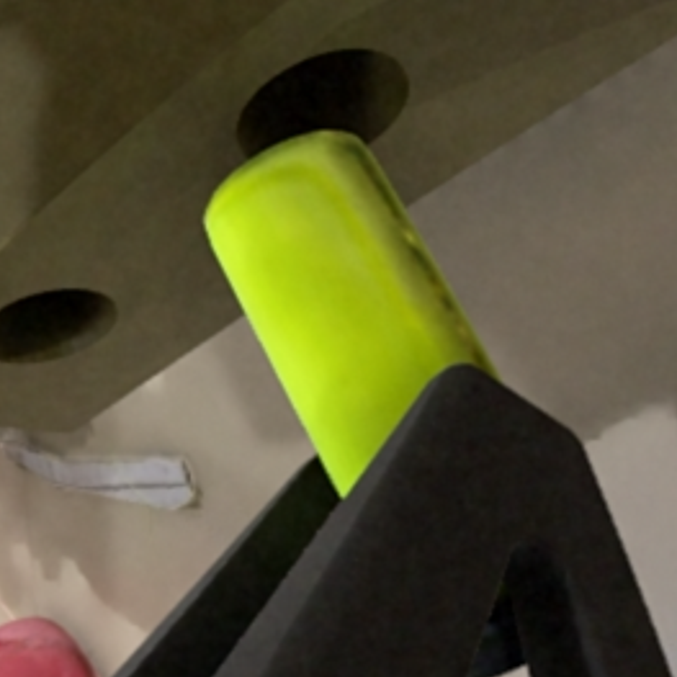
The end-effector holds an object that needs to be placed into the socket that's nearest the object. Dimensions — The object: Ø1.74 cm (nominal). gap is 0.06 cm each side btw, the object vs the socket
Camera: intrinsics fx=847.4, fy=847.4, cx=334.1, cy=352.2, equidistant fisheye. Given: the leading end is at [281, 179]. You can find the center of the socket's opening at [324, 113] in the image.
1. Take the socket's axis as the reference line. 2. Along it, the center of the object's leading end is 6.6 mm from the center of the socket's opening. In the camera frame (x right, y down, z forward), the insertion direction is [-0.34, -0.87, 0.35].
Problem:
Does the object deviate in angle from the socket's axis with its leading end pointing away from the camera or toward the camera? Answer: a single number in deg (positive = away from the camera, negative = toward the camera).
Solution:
-10
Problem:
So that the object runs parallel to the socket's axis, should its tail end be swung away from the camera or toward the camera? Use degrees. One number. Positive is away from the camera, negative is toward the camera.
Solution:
-10
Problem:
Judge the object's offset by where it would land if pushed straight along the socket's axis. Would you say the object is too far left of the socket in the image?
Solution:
Yes
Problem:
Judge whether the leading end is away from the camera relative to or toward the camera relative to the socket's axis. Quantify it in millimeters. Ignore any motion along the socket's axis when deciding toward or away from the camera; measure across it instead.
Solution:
2.0 mm toward
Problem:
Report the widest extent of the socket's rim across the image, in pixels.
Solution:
184
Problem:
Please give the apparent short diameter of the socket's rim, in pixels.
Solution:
106
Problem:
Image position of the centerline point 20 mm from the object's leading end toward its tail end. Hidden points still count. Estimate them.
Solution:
[380, 361]
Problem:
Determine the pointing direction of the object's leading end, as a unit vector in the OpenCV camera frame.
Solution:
[-0.46, -0.87, 0.19]
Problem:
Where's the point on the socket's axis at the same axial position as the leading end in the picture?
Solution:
[347, 163]
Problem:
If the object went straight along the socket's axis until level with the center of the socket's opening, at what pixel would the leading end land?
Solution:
[260, 128]
